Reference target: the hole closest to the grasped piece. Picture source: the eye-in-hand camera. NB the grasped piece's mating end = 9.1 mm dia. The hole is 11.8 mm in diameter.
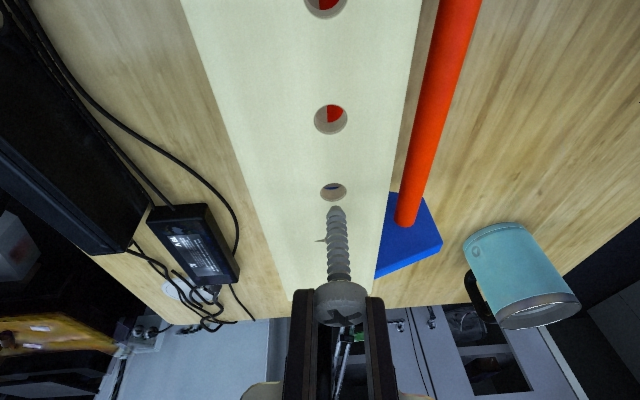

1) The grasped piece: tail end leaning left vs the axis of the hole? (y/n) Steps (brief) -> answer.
Leading end at [335, 209]
50 mm back along its center line: [341, 317]
If it were straight, that would be at [350, 319]
The difference has a component of 9.3 px left
At about 2.95 px/mm, that's 9.3 / 2.95 = 3.2 mm
Its tail end leans asin(3.2 / 50) = 4° that way, so its leading end points right
Final answer: yes
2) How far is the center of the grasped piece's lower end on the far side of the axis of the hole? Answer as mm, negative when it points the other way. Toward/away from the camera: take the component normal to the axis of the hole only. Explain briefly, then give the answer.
Leading end at [335, 209], hole at [333, 192]
Gap along the axis ≈ 11.3 mm
Pushed straight in, it lands at [333, 192]
Its miss has a component of 0.4 px toward the camera
Scale that way ≈ 1.41 px/mm
Offset = 0.4 / 1.41 = 0.3 mm
Final answer: -0.3
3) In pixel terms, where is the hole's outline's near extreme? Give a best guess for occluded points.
[332, 183]
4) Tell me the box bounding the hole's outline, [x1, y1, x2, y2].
[321, 183, 345, 201]
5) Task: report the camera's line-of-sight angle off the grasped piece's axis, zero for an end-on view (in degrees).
47°
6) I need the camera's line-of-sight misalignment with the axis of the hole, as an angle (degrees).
46°
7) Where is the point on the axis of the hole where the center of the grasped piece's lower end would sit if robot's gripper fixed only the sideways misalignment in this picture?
[335, 209]
